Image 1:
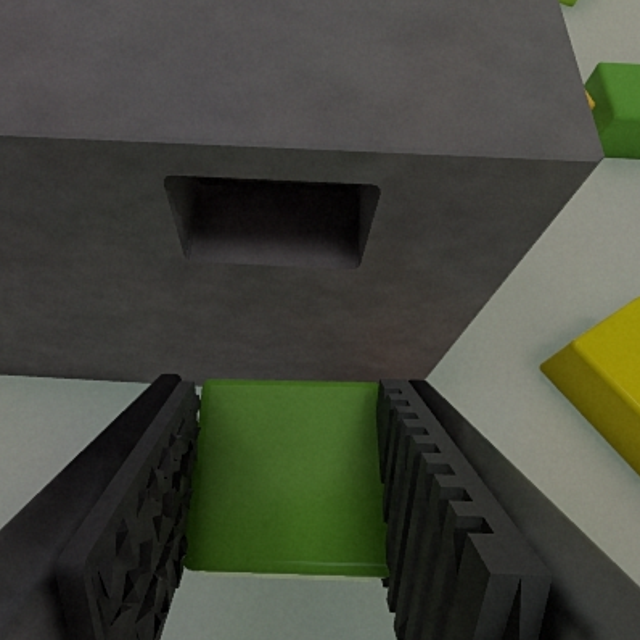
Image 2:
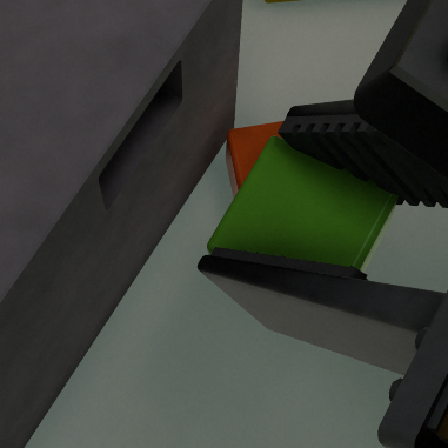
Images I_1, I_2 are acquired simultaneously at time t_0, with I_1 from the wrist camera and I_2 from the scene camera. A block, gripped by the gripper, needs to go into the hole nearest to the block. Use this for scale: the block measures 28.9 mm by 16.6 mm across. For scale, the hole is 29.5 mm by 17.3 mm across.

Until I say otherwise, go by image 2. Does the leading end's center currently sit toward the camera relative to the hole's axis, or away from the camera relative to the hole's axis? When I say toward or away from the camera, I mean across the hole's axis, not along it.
away

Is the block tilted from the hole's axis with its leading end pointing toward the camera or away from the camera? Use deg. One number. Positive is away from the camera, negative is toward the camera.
3

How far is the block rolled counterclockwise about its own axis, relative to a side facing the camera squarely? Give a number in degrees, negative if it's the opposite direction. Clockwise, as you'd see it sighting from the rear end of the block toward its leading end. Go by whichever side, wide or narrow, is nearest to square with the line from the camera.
-20

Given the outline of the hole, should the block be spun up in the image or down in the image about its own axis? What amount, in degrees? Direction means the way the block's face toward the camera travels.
up, 1°

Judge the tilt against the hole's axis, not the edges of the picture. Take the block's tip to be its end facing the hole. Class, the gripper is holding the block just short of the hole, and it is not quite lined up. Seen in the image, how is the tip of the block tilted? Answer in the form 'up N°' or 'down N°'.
down 3°

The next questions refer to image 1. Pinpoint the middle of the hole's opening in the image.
(271, 227)

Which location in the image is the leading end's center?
(291, 399)

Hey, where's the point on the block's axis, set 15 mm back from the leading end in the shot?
(289, 484)

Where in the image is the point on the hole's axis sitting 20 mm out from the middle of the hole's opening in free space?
(262, 345)

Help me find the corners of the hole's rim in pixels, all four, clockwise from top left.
(160, 174), (383, 184), (358, 269), (185, 261)

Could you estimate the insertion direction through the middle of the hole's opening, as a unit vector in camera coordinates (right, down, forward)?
[0.06, -0.93, 0.36]

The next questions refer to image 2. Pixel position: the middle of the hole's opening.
(142, 136)

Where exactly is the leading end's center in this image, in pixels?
(239, 203)

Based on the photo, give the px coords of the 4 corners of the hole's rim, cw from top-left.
(181, 57), (182, 100), (106, 212), (97, 177)

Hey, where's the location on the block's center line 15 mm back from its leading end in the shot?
(303, 234)

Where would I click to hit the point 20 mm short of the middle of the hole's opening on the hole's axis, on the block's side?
(230, 184)

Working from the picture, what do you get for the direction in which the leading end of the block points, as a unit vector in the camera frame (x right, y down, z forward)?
[-0.85, -0.43, 0.30]

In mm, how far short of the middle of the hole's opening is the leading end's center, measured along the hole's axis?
20.0 mm

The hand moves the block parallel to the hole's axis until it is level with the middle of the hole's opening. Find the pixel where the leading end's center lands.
(159, 159)

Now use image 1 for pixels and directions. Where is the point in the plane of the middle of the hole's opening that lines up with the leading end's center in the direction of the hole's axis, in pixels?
(295, 302)

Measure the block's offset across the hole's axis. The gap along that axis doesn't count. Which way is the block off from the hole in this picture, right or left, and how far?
Right, 4.9 mm

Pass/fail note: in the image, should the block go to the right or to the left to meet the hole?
To the left
